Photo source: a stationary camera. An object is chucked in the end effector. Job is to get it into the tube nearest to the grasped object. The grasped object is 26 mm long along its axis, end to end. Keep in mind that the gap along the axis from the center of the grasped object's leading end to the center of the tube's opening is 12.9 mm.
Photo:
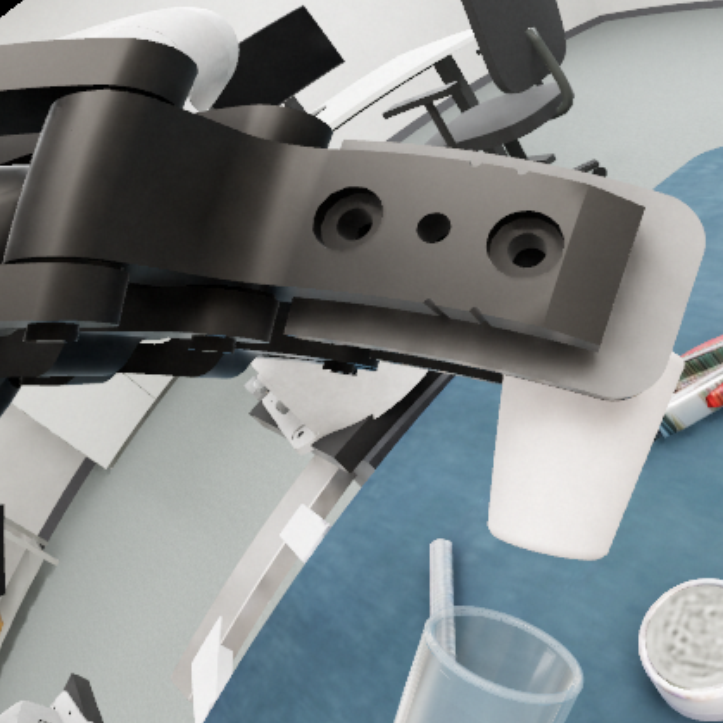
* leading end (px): (546, 542)
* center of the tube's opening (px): (507, 647)
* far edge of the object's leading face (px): (551, 533)
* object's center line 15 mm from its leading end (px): (576, 425)
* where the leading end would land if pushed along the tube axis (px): (509, 629)

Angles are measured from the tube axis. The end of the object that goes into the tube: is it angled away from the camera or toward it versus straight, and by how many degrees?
Toward the camera, 5°

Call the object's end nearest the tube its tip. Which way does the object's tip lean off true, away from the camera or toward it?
Toward

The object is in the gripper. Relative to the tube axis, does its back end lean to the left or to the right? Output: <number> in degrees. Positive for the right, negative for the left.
-10

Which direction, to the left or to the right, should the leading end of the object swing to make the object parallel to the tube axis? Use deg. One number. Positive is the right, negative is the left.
-10

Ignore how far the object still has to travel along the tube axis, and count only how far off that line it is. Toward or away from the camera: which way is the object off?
Away from the camera
